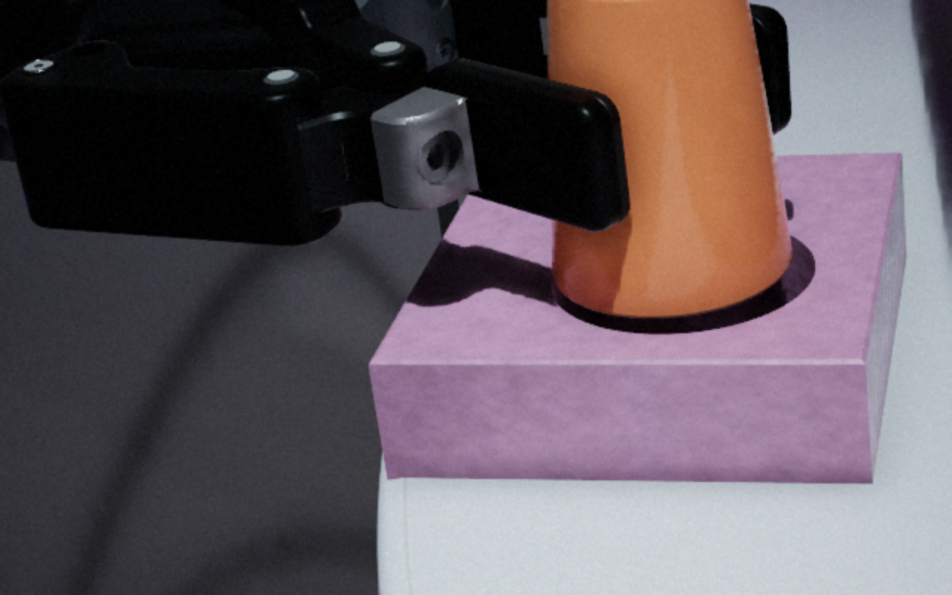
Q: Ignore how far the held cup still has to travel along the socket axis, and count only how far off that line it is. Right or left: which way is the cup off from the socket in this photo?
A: It's off to the left.
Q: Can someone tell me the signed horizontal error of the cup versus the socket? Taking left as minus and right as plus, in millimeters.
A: -1.6 mm
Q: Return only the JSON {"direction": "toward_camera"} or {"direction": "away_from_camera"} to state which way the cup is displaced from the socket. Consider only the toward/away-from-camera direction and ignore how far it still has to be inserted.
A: {"direction": "away_from_camera"}
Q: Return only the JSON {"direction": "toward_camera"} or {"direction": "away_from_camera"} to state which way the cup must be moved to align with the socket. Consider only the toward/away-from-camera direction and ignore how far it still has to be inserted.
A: {"direction": "toward_camera"}
